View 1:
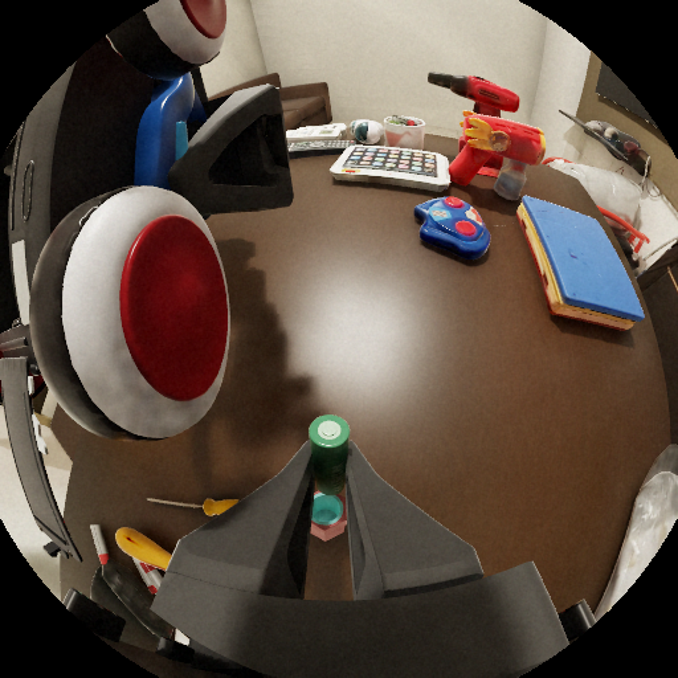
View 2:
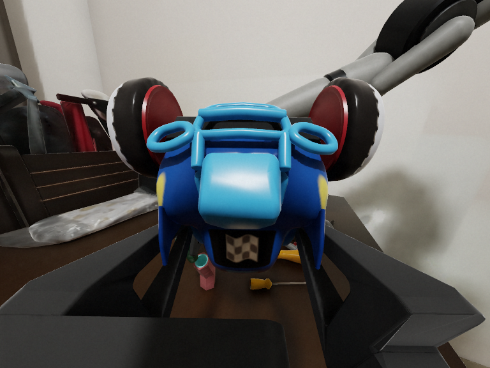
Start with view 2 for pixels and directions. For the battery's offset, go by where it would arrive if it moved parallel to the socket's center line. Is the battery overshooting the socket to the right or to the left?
left

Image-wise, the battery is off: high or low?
Low

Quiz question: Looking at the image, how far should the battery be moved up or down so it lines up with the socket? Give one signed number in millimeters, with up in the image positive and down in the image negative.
+6.3 mm
